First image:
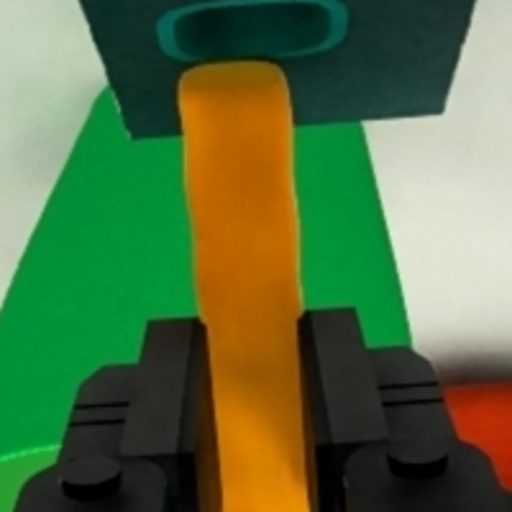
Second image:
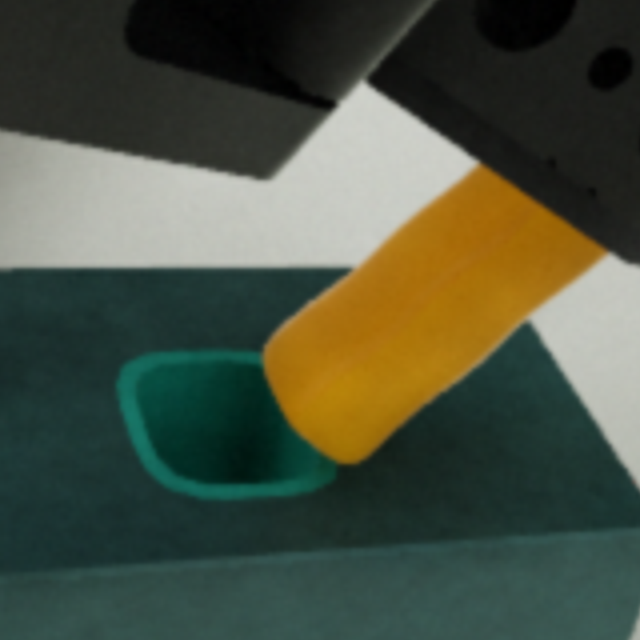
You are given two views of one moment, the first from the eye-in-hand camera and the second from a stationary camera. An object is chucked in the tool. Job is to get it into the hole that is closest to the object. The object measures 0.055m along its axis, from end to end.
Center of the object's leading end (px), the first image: (231, 73)
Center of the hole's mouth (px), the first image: (252, 30)
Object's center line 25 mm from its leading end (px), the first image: (248, 290)
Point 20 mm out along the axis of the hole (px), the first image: (268, 226)
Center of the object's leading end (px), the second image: (299, 412)
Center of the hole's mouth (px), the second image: (227, 420)
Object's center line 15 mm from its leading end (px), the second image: (445, 289)
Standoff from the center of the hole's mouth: 0.25 cm
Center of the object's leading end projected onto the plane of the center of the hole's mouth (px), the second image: (294, 437)
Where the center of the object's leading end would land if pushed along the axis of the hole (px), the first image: (229, 50)
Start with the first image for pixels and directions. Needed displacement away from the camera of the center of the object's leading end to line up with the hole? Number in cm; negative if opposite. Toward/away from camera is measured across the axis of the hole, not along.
-0.48
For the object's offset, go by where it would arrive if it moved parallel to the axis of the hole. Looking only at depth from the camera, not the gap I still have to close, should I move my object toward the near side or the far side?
Toward the near side.
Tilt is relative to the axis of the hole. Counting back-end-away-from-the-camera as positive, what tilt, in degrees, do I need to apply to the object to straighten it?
-40 degrees
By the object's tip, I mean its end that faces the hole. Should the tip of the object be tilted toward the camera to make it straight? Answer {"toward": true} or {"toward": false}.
{"toward": false}
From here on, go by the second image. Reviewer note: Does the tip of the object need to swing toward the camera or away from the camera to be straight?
The tip needs to swing 17° away from the camera.
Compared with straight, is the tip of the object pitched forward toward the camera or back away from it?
The tip is pitched forward toward the camera.
